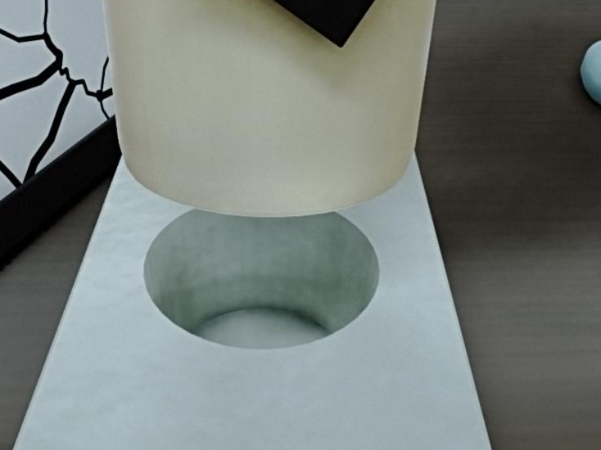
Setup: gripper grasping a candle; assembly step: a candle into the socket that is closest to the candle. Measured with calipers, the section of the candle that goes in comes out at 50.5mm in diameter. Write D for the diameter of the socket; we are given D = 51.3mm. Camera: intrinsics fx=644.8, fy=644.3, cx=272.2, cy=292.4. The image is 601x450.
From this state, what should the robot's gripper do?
Tilt the candle's top 10.1° nearer to the camera, pivoting on its leading end. Shift the candle 1 mm to the left and 8 mm further from the camera. Then push it straight in.
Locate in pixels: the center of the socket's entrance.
(261, 261)
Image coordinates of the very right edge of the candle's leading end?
(405, 159)
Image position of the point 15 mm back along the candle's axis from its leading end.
(268, 71)
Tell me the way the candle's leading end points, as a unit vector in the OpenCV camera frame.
[-0.02, 0.84, 0.55]
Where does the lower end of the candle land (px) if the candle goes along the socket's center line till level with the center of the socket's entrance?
(265, 285)
